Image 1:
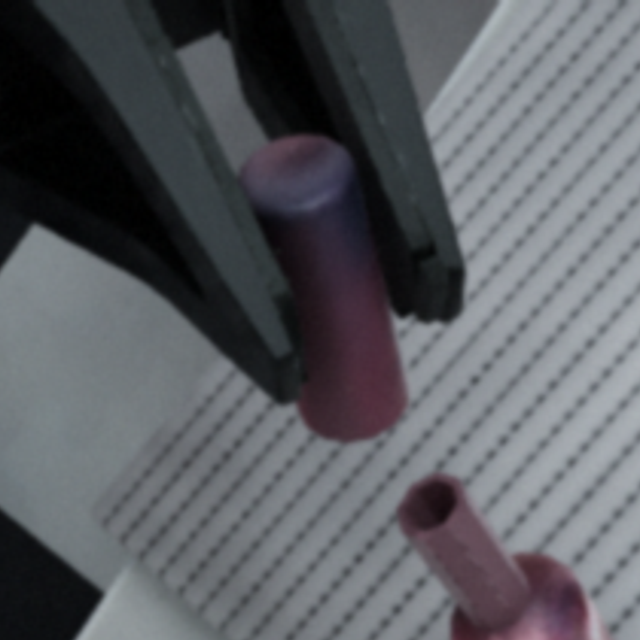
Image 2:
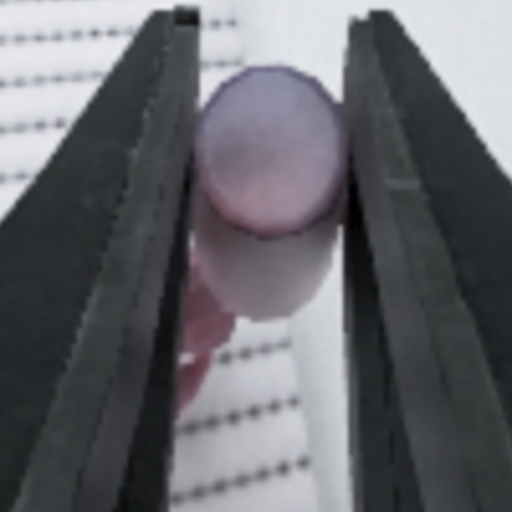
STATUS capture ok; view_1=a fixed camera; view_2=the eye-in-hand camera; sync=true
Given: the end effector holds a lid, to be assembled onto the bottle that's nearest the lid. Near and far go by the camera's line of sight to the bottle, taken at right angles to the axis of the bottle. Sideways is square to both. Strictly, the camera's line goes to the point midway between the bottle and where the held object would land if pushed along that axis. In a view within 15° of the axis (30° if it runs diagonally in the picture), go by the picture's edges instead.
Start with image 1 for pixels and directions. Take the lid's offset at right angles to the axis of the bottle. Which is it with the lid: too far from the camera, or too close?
Too close to the camera, 2.6 mm.
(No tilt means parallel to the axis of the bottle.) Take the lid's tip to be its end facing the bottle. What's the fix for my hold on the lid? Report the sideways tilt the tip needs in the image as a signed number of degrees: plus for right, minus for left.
17.2°
